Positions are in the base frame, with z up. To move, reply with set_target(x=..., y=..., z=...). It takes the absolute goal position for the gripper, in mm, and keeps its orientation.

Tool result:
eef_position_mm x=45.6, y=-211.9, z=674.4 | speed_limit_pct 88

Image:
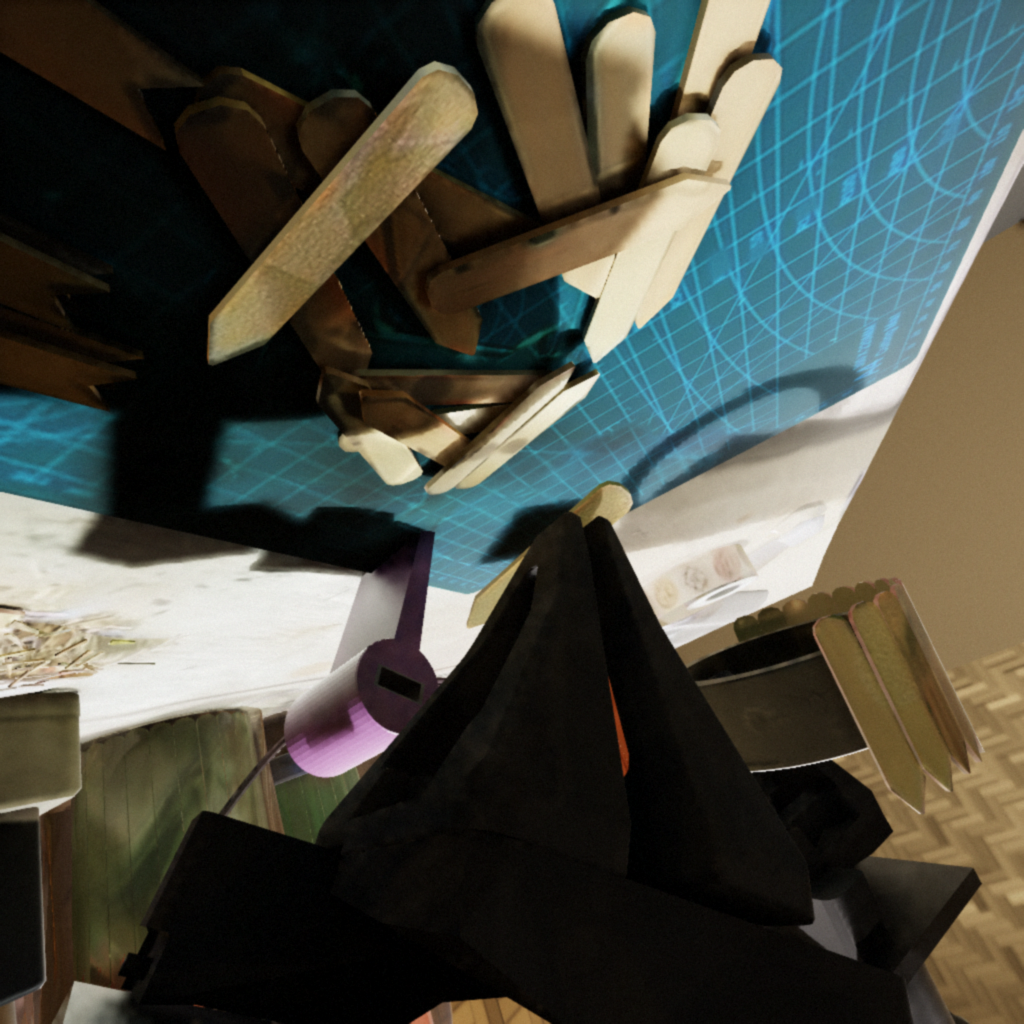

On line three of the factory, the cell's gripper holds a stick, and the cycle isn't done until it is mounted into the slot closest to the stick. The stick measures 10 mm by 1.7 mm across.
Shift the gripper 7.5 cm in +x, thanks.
set_target(x=120.6, y=-211.9, z=674.4)
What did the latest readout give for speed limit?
88%
